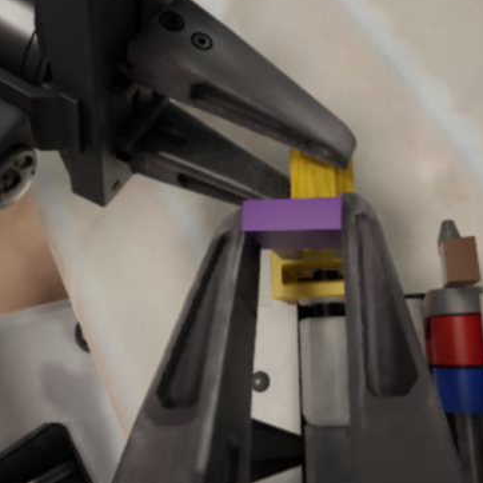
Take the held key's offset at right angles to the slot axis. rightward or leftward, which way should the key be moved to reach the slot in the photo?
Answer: leftward
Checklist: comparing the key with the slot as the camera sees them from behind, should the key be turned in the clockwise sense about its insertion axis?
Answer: No
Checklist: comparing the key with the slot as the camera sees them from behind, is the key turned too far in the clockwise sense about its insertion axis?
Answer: Yes
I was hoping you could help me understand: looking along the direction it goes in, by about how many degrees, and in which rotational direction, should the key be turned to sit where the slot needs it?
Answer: 3° counterclockwise
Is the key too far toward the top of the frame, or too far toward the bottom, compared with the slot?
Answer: Too far toward the top
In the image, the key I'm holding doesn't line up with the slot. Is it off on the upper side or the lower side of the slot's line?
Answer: upper
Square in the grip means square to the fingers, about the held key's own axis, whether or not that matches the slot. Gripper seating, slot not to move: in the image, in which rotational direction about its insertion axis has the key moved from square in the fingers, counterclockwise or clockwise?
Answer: Clockwise
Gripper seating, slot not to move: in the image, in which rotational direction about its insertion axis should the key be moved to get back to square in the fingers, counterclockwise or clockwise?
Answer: Counterclockwise
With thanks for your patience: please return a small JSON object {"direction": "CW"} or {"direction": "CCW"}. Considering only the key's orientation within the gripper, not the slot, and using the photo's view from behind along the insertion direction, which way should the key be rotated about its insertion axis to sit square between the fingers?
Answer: {"direction": "CCW"}
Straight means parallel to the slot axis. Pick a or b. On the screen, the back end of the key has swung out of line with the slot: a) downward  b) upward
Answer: b
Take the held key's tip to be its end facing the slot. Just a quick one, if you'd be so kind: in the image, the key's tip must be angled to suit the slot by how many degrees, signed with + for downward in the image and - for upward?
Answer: -4°
